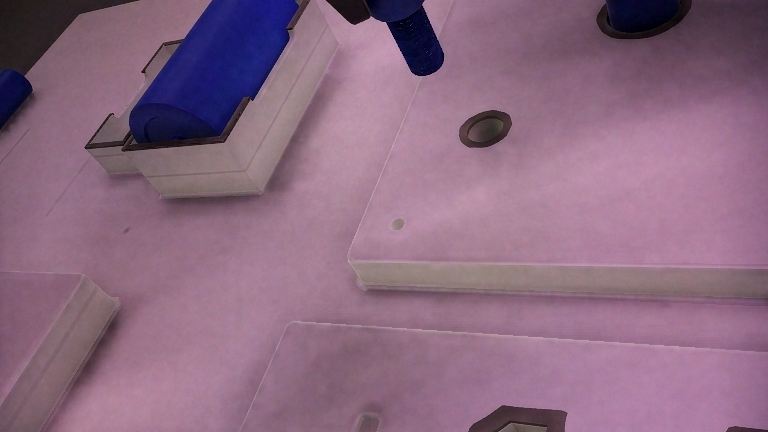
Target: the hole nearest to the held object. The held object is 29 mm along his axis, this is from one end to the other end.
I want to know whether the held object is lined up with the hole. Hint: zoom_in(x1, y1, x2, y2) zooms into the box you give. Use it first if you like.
zoom_in(340, 0, 590, 250)
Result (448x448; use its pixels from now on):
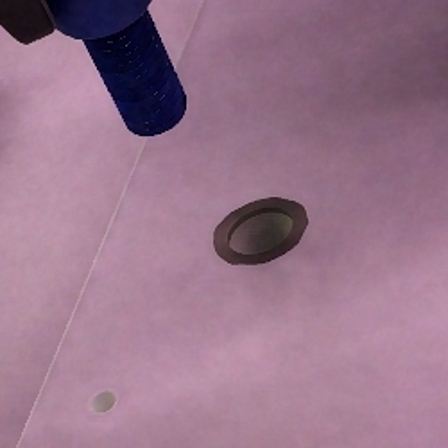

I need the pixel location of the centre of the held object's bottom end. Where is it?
(156, 112)

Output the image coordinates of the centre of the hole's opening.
(259, 230)

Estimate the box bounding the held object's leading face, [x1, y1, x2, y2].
[124, 86, 189, 139]

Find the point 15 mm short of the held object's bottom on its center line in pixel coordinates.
(119, 28)

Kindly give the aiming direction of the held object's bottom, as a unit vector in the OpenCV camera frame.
[0.33, 0.47, 0.82]

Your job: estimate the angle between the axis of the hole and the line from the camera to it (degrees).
51°

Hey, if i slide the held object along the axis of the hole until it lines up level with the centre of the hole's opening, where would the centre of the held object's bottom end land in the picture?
(209, 231)

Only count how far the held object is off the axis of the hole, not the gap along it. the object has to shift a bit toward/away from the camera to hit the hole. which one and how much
toward, 4 mm

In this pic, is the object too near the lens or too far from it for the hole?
Too far

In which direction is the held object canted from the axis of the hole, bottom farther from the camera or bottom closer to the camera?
Farther

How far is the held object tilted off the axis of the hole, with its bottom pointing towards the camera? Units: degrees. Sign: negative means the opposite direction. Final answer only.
-14

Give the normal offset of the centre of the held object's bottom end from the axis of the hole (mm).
7 mm
